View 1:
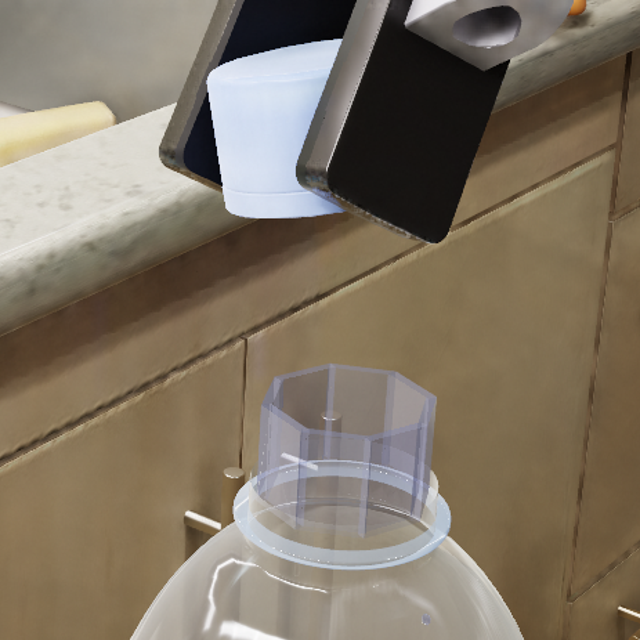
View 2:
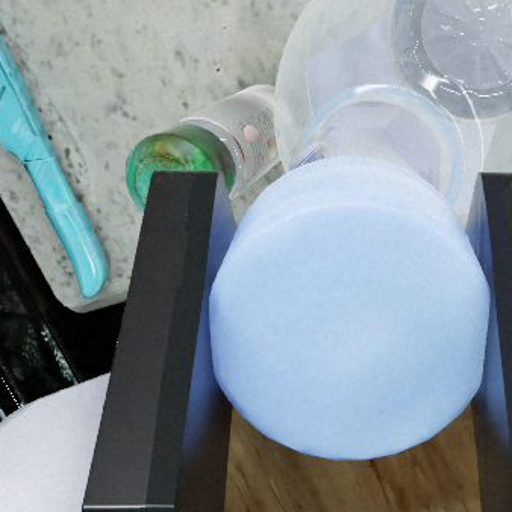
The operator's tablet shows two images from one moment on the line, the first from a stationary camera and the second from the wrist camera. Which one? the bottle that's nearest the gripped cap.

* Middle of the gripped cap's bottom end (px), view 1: [336, 191]
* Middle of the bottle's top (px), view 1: [349, 400]
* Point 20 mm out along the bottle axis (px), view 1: [358, 266]
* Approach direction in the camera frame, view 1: [-0.07, 0.91, 0.40]
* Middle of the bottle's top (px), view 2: [357, 196]
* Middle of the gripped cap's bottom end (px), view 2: [350, 273]
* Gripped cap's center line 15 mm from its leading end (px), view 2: [351, 324]
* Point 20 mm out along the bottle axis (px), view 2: [322, 243]
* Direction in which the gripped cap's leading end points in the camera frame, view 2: [-0.02, -0.29, 0.96]
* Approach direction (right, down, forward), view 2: [0.23, -0.37, 0.90]
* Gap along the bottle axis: 29 mm
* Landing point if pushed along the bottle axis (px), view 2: [394, 198]
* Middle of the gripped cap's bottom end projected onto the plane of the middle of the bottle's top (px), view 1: [324, 383]
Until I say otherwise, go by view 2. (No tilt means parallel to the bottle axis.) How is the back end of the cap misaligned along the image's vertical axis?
Tilted up
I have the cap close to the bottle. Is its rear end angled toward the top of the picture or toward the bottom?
Top
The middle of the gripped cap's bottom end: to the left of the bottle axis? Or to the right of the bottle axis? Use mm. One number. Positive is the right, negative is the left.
6
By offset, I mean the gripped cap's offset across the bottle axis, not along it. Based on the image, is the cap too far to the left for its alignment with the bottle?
No
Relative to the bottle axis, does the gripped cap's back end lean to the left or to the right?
Right
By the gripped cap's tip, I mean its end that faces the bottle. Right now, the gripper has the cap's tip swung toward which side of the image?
Left
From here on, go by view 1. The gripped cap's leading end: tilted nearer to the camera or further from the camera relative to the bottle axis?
Nearer
